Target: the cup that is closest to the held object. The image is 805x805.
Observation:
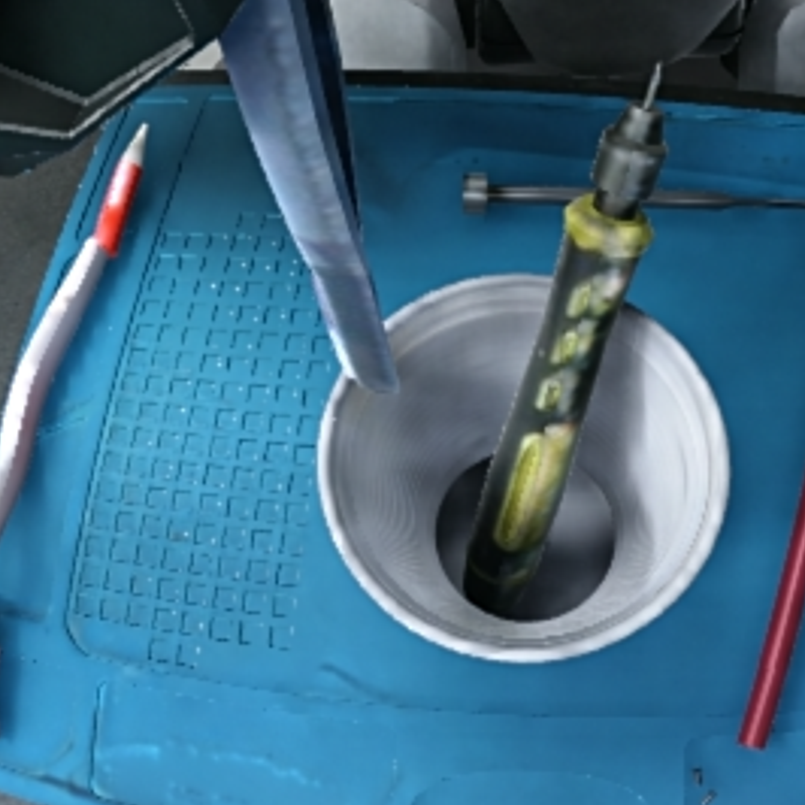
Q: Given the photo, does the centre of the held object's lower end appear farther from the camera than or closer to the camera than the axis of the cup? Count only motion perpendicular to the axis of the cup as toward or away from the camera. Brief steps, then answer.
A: Lower end at (378, 388), cup at (523, 450)
Gap along the axis ≈ 1.6 mm
Pushed straight in, it lands at (379, 392)
Its miss has a component of 85.6 px farther from the camera
Scale that way ≈ 5.5 px/mm
Offset = 85.6 / 5.5 = 15.6 mm
Answer: farther

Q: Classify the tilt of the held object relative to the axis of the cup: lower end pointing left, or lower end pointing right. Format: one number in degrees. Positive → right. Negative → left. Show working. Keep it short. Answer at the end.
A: Lower end at (378, 388)
50 mm back along its center line: (323, 225)
If it were straight, that would be at (317, 222)
The difference has a component of 5.9 px right
At about 8.32 px/mm, that's 5.9 / 8.32 = 0.7 mm
Its top leans asin(0.7 / 50) = 1° that way, so its lower end points left
Answer: -1

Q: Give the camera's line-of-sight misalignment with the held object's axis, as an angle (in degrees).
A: 24 deg

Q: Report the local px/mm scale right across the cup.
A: 6.0

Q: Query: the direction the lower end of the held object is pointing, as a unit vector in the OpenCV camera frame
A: [-0.09, 0.50, 0.86]
